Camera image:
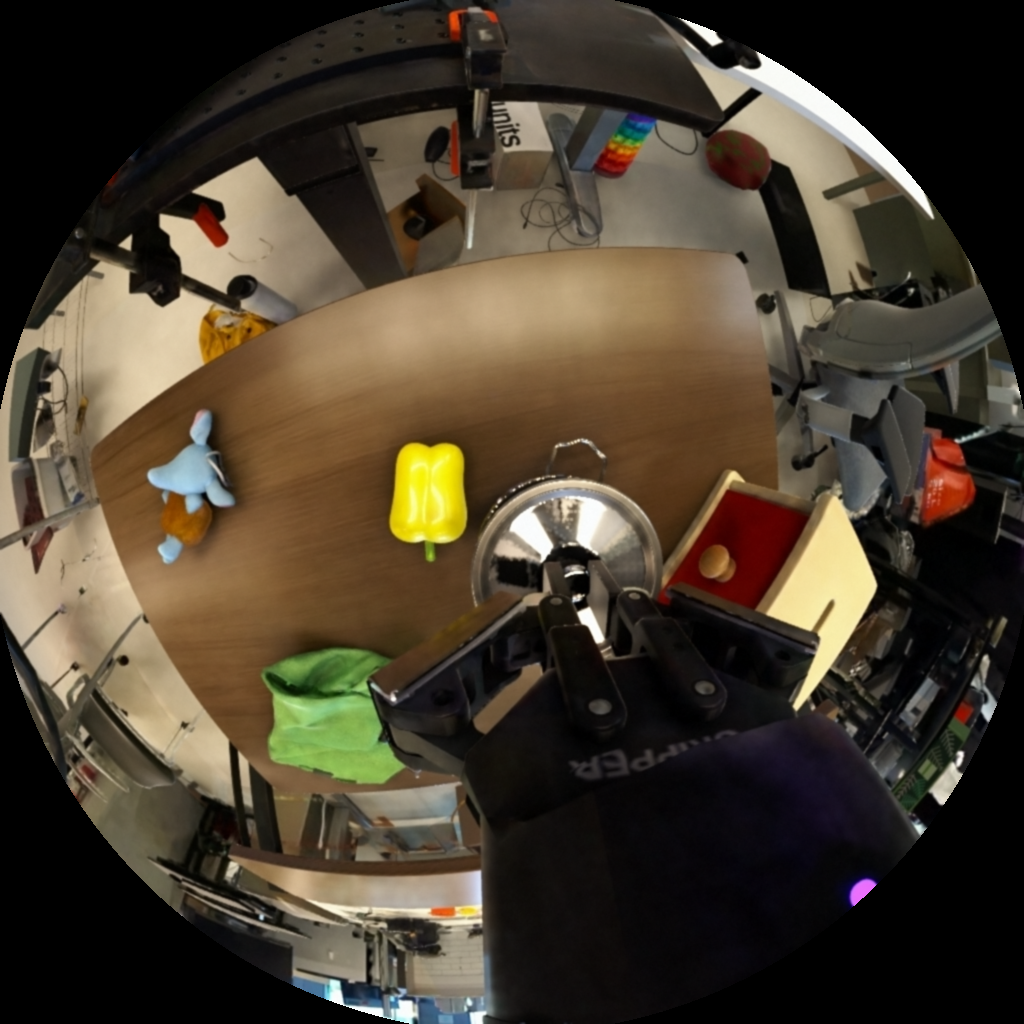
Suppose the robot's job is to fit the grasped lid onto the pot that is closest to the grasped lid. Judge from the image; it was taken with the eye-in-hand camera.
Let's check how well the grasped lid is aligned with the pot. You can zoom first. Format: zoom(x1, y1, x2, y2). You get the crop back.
zoom(350, 350, 670, 670)
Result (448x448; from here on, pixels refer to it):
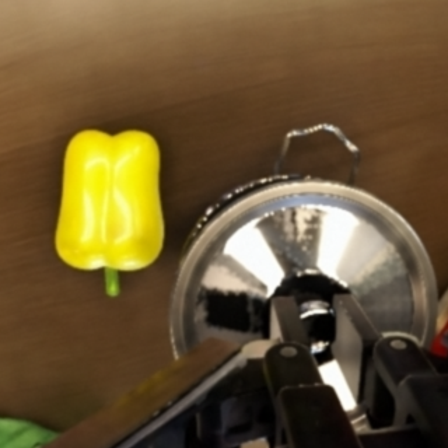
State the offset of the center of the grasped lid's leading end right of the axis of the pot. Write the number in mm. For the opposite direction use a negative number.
-5
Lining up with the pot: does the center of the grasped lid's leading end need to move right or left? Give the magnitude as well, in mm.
5 mm right
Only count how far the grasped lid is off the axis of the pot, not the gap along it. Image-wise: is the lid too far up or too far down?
Too far up
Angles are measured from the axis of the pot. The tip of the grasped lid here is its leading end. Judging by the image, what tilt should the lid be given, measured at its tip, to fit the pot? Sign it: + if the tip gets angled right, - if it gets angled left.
-7°
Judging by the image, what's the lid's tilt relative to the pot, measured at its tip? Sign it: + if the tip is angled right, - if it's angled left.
7°
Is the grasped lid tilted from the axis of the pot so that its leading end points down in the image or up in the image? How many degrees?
11° down
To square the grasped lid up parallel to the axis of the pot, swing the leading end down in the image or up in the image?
up
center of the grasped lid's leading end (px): x=308, y=318
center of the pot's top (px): x=288, y=287
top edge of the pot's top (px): x=292, y=174
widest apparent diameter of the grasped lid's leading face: 235 px
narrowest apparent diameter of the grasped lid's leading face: 221 px
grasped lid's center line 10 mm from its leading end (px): x=313, y=326
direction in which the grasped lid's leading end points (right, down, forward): [-0.02, -0.07, 1.00]
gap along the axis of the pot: 44 mm
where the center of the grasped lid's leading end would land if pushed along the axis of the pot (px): x=278, y=275
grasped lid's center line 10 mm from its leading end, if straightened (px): x=316, y=331
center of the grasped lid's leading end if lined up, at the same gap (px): x=319, y=331
